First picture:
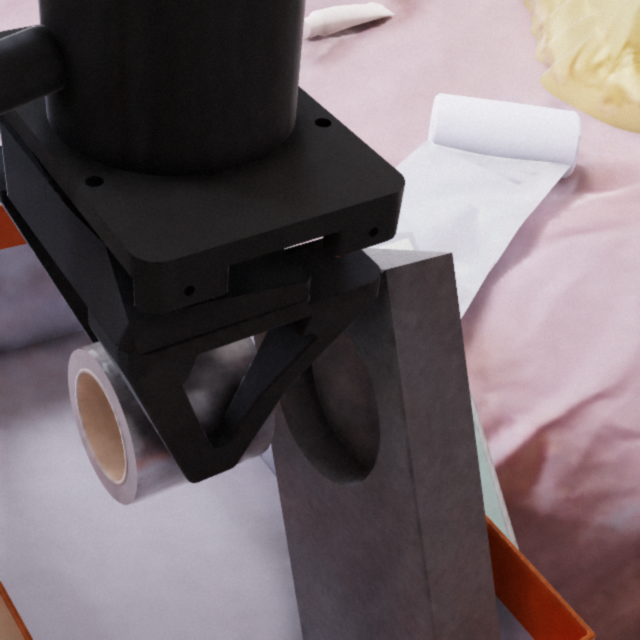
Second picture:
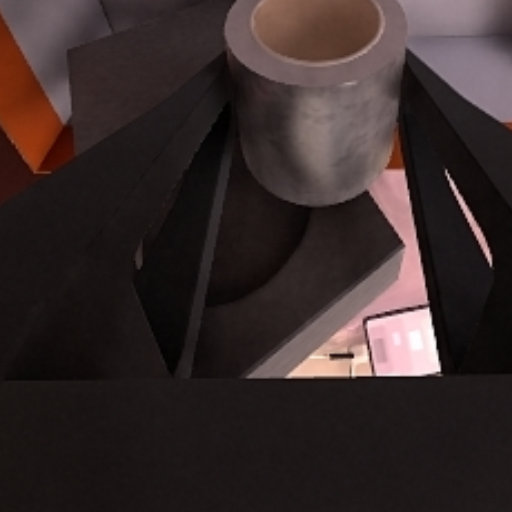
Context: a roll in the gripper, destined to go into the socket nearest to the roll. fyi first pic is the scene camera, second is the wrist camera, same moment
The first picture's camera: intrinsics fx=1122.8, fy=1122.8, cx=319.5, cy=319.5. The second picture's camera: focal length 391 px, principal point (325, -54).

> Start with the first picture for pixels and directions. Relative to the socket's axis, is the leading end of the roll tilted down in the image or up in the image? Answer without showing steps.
Up
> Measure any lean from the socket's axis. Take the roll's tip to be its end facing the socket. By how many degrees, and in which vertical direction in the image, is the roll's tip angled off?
2° up
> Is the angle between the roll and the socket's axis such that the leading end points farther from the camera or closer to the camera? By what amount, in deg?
Closer, 2°
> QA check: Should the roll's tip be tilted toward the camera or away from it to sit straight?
The tip should be tilted 2° away from the camera.
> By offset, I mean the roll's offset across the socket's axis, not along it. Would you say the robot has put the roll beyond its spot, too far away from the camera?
Yes
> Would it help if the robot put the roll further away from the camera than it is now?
No
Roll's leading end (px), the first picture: (235, 381)
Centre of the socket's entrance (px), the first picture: (323, 396)
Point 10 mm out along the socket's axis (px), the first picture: (293, 406)
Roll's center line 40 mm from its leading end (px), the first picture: (110, 424)
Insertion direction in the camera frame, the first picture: [0.82, -0.23, 0.52]
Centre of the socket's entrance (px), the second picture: (225, 191)
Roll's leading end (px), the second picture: (317, 128)
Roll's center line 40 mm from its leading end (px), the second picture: (316, 24)
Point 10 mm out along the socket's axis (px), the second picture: (221, 172)
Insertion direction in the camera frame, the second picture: [0.00, 0.86, 0.52]
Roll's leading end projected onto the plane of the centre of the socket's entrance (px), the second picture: (318, 150)
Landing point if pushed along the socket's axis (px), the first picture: (268, 371)
